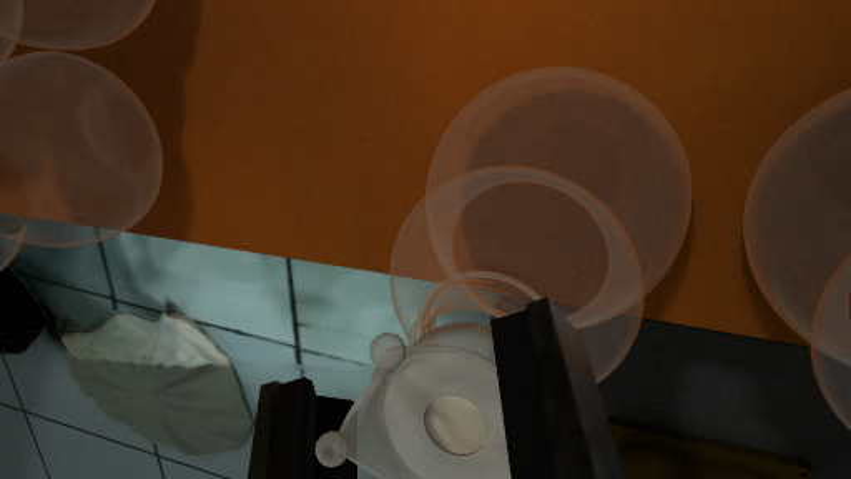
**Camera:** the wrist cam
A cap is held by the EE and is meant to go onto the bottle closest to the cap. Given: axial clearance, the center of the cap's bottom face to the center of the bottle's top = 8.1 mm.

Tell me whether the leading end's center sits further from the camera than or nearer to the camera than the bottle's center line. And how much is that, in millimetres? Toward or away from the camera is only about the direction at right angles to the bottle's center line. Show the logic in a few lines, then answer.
Leading end at (473, 396), bottle at (474, 366)
Gap along the axis ≈ 8.1 mm
Pushed straight on, it lands at (482, 376)
Its miss has a component of 5.8 px further from the camera
Scale that way ≈ 2.96 px/mm
Offset = 5.8 / 2.96 = 2.0 mm
Answer: 2.0 mm further
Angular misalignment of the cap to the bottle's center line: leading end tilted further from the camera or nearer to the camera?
further
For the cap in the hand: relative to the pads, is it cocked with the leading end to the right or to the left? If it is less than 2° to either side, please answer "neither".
neither
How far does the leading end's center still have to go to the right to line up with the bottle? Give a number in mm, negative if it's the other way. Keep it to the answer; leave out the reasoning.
-2.9
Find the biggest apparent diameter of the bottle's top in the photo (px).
145
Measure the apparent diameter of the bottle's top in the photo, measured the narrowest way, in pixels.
109
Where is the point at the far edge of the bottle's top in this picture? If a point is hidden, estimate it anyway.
(453, 413)
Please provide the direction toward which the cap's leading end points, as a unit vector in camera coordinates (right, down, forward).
[0.34, -0.20, 0.92]
